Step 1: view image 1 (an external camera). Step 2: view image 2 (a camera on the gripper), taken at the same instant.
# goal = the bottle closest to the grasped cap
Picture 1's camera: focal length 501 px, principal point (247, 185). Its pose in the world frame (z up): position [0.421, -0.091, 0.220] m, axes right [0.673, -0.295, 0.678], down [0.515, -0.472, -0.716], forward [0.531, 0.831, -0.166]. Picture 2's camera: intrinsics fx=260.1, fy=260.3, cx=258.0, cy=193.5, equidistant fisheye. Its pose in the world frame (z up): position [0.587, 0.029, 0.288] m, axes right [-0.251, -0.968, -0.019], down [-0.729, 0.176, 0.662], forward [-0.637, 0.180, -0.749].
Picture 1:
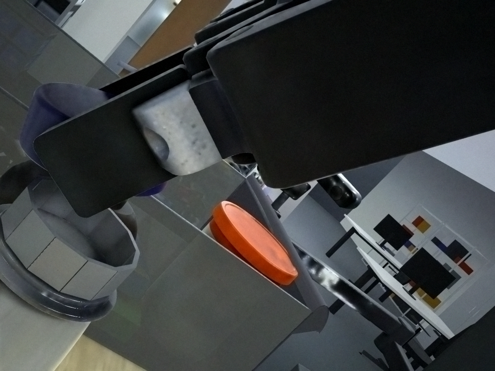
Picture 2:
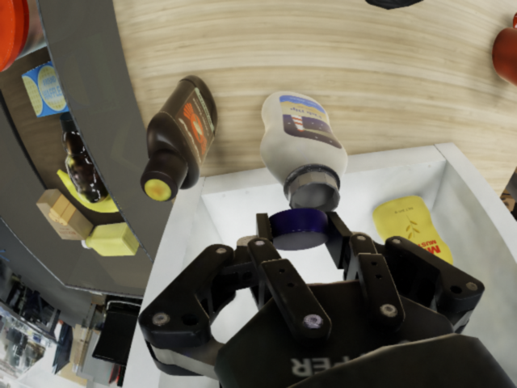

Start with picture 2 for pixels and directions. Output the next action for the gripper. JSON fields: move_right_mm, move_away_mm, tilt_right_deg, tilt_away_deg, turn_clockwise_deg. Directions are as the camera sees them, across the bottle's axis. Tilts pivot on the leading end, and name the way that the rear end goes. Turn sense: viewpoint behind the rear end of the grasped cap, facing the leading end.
{"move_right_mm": 14.0, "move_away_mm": -4.6, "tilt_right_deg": 2, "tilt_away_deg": -20, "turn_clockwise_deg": 0}
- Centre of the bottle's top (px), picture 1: (87, 221)
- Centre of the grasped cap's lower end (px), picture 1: (96, 159)
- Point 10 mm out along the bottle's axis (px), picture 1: (112, 193)
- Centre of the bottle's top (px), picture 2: (315, 201)
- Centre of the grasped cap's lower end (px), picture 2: (296, 221)
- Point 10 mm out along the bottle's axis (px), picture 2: (317, 212)
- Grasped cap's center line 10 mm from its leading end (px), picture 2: (297, 235)
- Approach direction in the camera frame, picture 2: [0.02, -0.66, 0.75]
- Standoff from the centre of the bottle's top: 10.5 mm
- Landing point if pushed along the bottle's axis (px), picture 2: (295, 209)
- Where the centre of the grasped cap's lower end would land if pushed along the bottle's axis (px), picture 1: (73, 187)
